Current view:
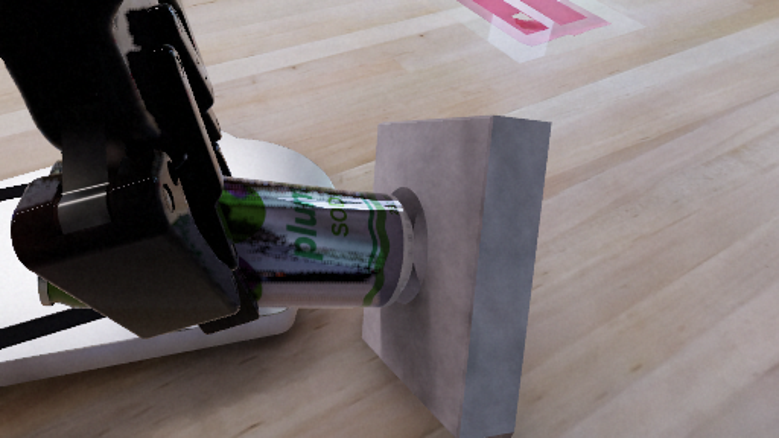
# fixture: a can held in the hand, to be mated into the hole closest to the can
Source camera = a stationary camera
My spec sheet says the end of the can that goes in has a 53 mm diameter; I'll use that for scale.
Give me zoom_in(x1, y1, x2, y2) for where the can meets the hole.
zoom_in(160, 80, 460, 380)
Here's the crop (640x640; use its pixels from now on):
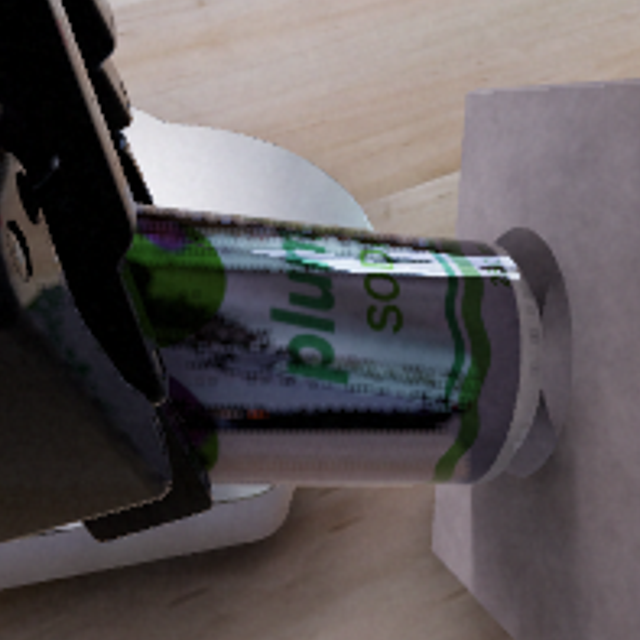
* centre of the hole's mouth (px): (514, 351)
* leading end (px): (496, 363)
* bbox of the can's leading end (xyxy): [453, 259, 547, 467]
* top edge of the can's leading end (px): (500, 260)
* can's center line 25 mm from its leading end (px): (390, 357)
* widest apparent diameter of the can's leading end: 208 px
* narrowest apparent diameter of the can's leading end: 94 px
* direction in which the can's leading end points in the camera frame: [0.89, 0.07, 0.44]
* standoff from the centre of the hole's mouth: 3 mm
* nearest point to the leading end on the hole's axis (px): (501, 351)
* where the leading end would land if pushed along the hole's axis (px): (509, 363)
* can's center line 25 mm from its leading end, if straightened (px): (388, 363)

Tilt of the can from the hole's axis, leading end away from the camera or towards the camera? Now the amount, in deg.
2.7° away

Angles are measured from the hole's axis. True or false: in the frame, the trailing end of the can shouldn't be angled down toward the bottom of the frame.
False

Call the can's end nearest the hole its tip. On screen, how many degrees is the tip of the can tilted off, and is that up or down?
2.9°, down
